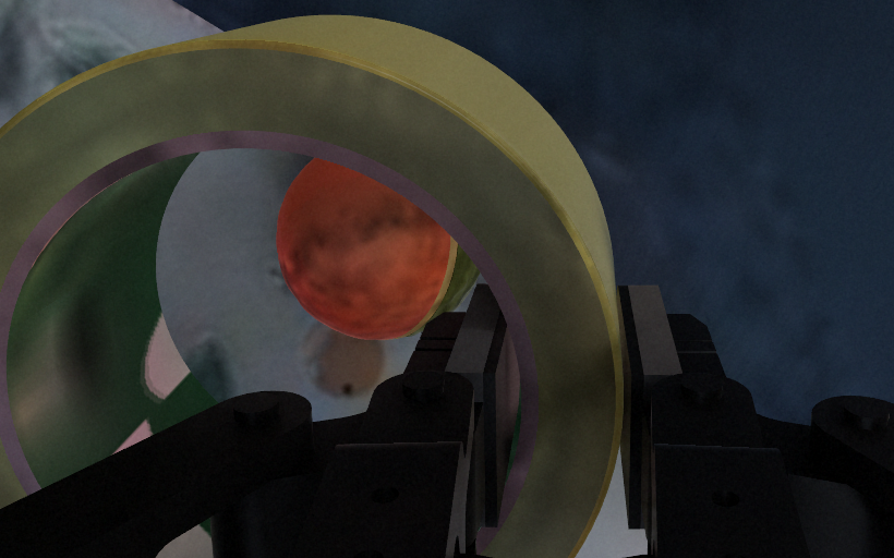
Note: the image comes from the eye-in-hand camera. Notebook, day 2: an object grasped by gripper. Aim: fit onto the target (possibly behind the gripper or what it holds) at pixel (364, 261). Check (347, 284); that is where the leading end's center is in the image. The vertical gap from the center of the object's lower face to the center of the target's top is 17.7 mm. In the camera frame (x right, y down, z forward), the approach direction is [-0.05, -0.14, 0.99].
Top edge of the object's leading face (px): (331, 14)
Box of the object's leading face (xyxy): [80, 14, 614, 521]
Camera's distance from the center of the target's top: 20.4 cm
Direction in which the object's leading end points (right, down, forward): [0.01, -0.22, 0.98]
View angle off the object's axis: 25 deg
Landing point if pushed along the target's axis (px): (364, 261)

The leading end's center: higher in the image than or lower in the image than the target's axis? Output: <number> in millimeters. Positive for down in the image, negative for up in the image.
0

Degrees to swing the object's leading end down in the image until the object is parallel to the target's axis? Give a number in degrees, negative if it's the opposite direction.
5

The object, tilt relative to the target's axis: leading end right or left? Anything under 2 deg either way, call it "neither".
Right
